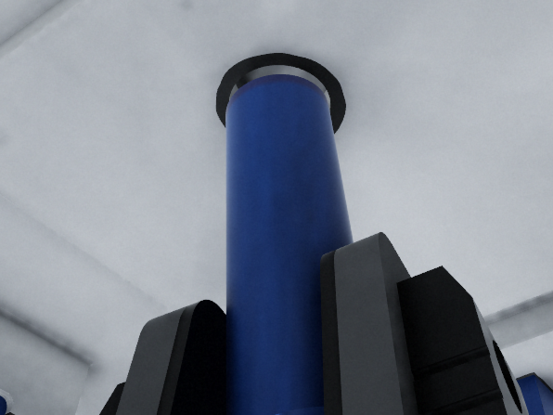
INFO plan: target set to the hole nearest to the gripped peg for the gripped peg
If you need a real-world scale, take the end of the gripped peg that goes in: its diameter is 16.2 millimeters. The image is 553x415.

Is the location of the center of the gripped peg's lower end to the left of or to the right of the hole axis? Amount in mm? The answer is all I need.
0.3 mm left

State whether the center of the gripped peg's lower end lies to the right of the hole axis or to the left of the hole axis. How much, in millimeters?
0.3 mm left

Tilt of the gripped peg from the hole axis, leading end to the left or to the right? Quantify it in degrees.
7 degrees left

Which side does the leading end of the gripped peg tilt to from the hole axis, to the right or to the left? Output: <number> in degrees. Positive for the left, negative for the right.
+7

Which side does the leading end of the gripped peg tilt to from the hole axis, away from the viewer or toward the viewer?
toward

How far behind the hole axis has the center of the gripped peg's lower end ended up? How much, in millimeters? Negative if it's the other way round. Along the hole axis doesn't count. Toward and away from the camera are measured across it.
-4.2

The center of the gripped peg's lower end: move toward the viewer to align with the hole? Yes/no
no
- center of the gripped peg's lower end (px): [277, 111]
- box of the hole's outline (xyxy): [229, 65, 330, 142]
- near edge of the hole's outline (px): [282, 64]
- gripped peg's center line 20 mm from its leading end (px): [287, 212]
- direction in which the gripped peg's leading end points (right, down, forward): [-0.13, -0.62, 0.78]
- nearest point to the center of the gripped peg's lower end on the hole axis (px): [278, 131]
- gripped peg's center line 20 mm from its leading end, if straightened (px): [270, 210]
